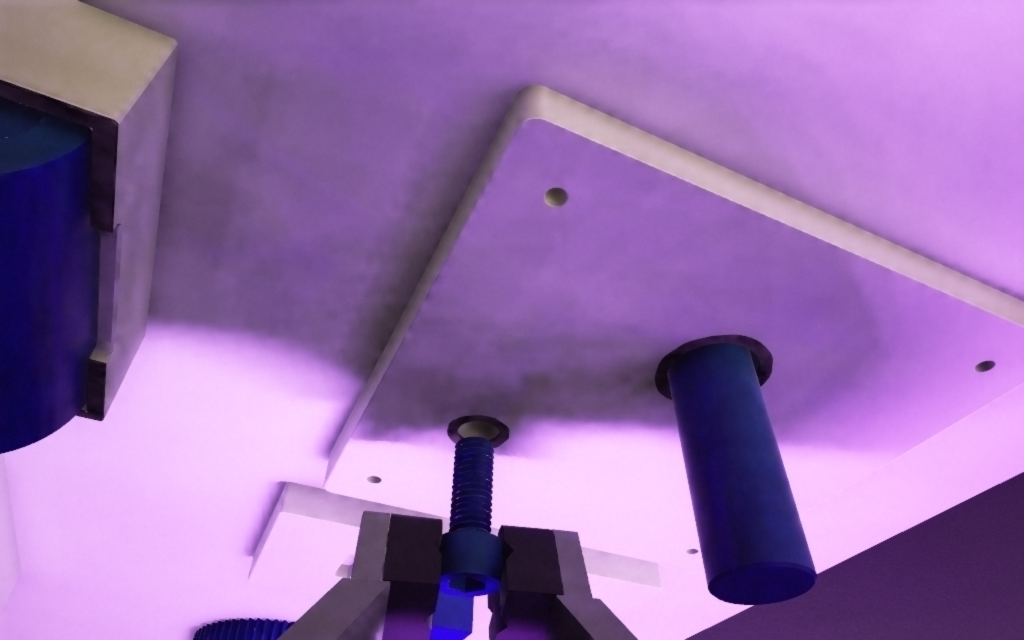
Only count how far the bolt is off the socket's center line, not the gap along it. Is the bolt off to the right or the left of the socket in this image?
The left
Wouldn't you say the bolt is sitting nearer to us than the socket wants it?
Yes
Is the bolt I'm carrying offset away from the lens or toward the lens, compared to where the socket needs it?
It's offset toward the lens.
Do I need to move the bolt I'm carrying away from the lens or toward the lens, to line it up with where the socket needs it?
I need to move it away from the lens.
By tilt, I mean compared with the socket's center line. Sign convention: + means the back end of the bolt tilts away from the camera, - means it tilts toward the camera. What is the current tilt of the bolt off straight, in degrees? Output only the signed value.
+2
